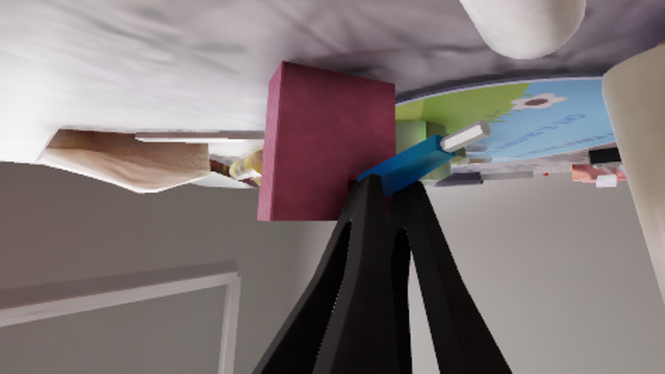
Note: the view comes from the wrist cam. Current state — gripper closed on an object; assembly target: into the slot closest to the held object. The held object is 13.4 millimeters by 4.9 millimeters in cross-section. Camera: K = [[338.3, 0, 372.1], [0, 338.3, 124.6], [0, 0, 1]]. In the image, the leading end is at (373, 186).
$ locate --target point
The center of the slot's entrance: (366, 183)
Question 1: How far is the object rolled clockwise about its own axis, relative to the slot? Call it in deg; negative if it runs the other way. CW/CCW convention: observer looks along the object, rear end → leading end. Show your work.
Across its leading end, its midline runs from (373, 193) to (374, 180)
Matched to the slot, that would run from (374, 193) to (372, 180)
So it's rolled about 12° clockwise
Answer: 12

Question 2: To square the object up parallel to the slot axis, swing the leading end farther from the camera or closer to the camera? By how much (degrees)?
5° farther

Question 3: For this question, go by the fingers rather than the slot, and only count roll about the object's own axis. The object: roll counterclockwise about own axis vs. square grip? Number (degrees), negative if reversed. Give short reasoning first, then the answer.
Across its leading end, its midline runs from (373, 193) to (374, 180)
Square in the fingers, that would run from (372, 193) to (374, 180)
So it's rolled about 1° counterclockwise
Answer: 1

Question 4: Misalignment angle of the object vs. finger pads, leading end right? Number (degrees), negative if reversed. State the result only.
-2

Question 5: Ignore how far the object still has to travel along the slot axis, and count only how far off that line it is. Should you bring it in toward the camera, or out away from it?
In toward the camera

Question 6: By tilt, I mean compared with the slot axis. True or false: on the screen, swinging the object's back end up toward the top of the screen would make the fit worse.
True

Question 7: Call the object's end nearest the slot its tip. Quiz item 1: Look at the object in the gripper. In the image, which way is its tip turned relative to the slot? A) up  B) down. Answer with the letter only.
B
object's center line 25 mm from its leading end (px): (414, 163)
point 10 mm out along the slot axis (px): (379, 181)
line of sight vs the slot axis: 27°
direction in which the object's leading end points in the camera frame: [-0.50, 0.42, 0.76]
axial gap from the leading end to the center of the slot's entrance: 0.8 mm
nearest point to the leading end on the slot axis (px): (367, 183)
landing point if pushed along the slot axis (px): (372, 186)
